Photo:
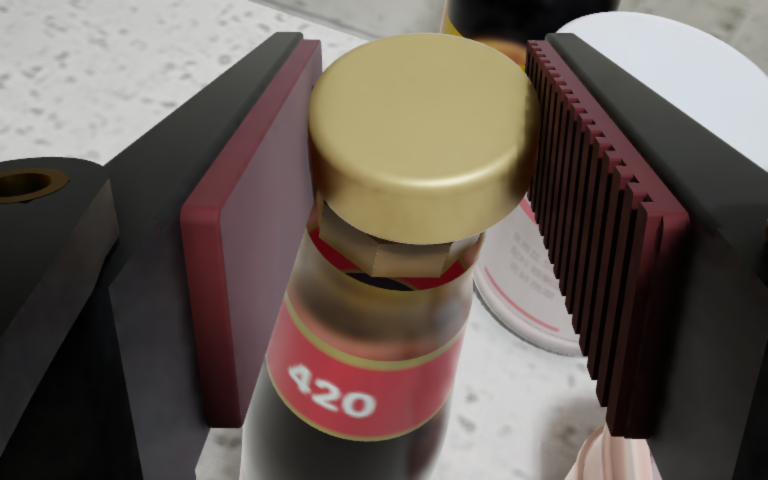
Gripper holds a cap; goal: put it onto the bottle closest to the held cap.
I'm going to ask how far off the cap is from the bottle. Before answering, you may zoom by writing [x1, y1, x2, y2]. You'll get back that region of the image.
[300, 20, 650, 370]
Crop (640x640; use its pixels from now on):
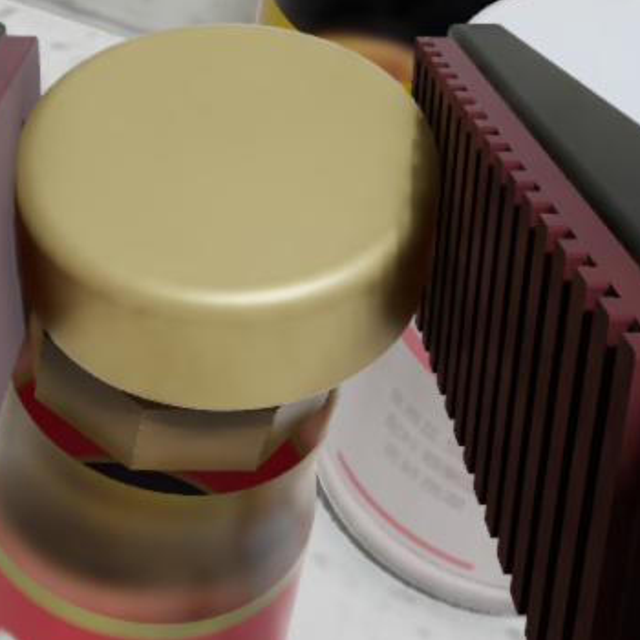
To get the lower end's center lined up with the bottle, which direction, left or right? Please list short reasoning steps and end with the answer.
Lower end at [223, 256], bottle at [191, 291]
Gap along the axis ≈ 4.8 mm
Pushed straight on, it lands at [212, 295]
Its miss has a component of 21.3 px right
Scale that way ≈ 11.6 px/mm
Offset = 21.3 / 11.6 = 1.8 mm
Final answer: left
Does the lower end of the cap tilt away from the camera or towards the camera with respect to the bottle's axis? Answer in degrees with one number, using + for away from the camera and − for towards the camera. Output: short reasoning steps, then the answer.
Lower end at [223, 256]
10 mm back along its center line: [225, 165]
If it were straight, that would be at [247, 166]
The difference has a component of 3.3 px towards the camera
At about 8.35 px/mm, that's 3.3 / 8.35 = 0.4 mm
Its tail end leans asin(0.4 / 10) = 2° that way, so its lower end points away from the camera
Final answer: 2
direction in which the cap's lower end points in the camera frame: [0.02, 0.63, 0.78]
